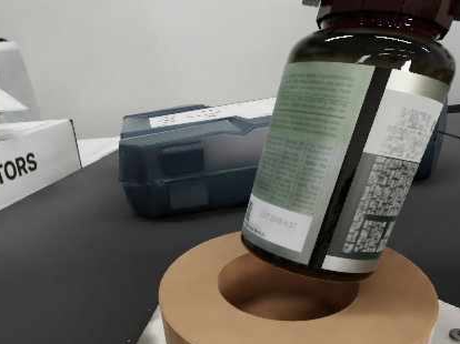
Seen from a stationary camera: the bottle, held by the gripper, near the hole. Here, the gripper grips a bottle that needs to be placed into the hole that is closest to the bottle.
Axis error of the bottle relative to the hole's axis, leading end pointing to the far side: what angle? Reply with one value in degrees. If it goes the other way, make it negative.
-13.0

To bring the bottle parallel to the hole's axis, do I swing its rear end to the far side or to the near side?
Near side

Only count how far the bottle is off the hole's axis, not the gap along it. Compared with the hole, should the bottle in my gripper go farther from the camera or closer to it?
It should go closer to the camera.

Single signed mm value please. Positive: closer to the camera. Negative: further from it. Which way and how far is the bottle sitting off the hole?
-4.3

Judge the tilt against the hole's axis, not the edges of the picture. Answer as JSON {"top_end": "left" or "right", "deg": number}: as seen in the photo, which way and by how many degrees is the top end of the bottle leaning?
{"top_end": "right", "deg": 14.5}

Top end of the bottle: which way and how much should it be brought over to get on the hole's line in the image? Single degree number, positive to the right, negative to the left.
-14.5°
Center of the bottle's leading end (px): (301, 258)
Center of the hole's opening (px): (284, 279)
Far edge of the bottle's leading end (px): (298, 242)
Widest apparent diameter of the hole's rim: 142 px
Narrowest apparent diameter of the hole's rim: 73 px
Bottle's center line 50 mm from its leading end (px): (336, 154)
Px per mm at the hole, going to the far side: 1.1
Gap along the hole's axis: 9.9 mm
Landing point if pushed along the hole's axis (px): (300, 275)
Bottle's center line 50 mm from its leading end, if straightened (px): (306, 156)
